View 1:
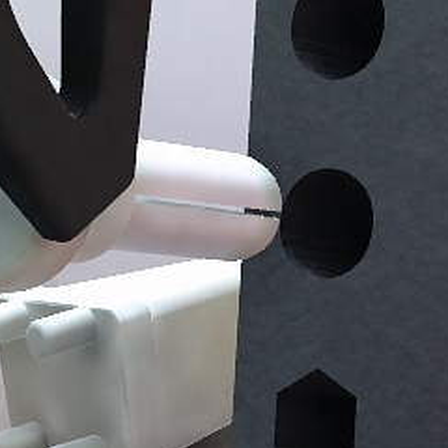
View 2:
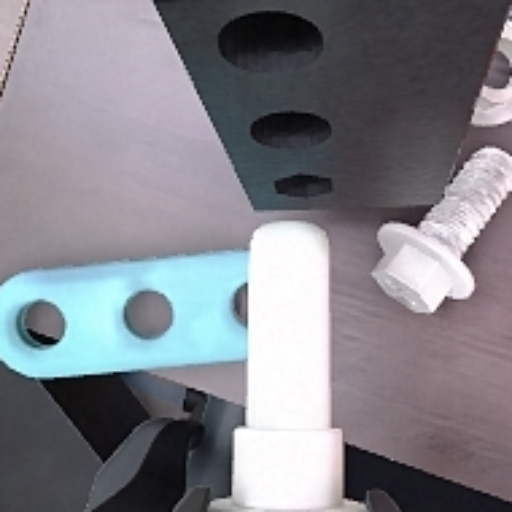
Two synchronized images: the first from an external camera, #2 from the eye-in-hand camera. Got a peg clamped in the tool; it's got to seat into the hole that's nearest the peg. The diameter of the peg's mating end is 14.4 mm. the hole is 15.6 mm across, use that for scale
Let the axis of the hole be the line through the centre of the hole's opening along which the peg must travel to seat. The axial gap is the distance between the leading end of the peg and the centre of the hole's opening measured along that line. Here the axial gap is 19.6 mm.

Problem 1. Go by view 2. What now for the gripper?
It's lined up and straight, so slide it straight in.
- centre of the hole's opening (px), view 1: [326, 223]
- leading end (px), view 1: [245, 209]
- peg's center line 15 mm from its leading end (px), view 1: [178, 201]
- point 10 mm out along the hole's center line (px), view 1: [285, 217]
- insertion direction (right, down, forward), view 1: [0.57, 0.06, 0.82]
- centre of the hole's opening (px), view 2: [290, 131]
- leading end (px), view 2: [289, 229]
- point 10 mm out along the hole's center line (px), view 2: [290, 181]
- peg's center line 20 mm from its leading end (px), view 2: [288, 338]
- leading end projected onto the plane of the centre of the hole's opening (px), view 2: [290, 130]
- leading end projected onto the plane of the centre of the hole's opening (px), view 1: [325, 220]
